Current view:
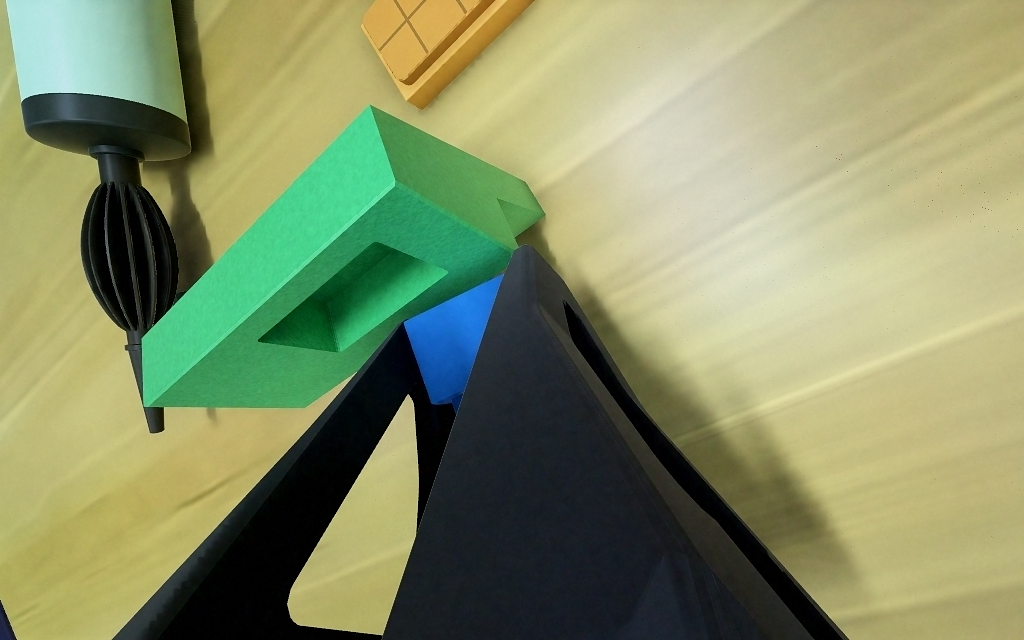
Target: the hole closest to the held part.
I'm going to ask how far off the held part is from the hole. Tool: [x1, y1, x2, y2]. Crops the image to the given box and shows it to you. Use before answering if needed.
[130, 0, 690, 560]
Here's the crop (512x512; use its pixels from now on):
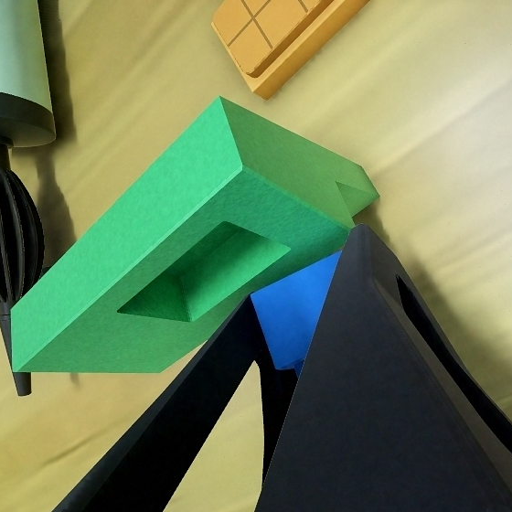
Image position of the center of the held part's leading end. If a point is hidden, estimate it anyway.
[317, 273]
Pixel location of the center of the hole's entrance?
[205, 279]
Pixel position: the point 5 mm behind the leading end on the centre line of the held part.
[324, 291]
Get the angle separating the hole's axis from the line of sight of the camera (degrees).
59 degrees
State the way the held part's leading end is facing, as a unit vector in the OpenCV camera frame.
[-0.37, -0.89, 0.26]
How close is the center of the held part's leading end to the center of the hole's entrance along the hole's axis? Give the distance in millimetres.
3 mm
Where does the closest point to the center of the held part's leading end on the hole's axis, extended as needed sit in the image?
[208, 291]
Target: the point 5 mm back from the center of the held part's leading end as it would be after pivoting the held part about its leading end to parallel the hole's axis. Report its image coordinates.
[324, 290]
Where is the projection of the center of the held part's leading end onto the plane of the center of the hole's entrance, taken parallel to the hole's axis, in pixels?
[313, 264]
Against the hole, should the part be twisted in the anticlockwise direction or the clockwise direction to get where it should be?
anticlockwise
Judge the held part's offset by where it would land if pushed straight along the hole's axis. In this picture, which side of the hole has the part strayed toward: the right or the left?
It has strayed toward the right.
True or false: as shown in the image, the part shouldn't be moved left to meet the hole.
False
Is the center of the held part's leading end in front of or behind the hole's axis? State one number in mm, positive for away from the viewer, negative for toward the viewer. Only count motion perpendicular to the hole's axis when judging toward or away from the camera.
8
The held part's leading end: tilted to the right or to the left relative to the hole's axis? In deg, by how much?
left, 2 degrees
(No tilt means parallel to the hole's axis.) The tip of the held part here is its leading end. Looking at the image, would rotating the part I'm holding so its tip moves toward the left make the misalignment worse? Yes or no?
Yes
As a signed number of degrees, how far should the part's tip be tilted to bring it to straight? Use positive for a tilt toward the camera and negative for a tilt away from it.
-8°
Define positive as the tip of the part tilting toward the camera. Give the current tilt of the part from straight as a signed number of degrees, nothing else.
8
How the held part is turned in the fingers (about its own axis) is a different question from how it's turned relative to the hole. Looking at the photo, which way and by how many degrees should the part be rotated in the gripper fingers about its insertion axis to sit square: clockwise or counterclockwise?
counterclockwise, 15°
